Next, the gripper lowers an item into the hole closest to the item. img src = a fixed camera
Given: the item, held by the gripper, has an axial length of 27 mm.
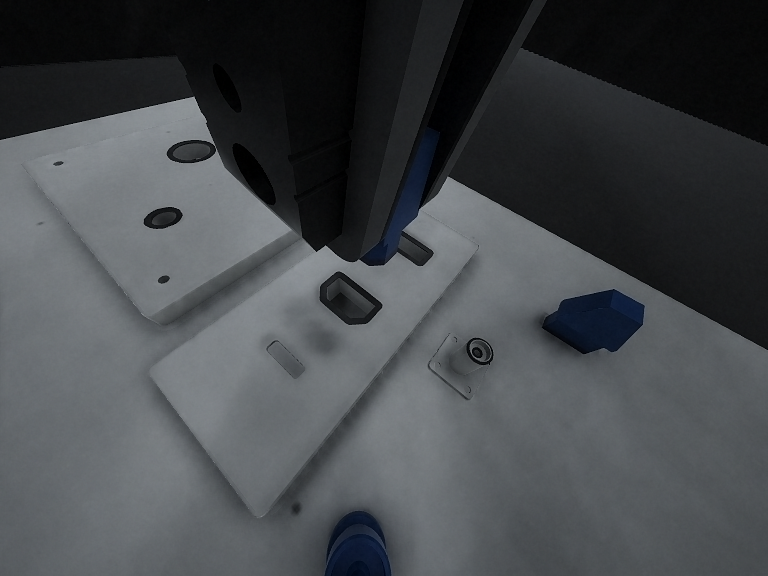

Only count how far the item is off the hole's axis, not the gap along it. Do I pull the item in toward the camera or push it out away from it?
Push it out away from the camera, 1.7 mm.
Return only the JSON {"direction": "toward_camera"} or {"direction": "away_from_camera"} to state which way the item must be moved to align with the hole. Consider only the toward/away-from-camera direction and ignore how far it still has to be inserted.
{"direction": "away_from_camera"}
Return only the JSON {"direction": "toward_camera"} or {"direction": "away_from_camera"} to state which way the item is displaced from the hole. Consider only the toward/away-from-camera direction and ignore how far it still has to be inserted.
{"direction": "toward_camera"}
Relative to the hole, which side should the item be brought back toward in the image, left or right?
Left
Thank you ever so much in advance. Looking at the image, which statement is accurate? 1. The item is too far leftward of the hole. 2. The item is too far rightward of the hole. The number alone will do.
2
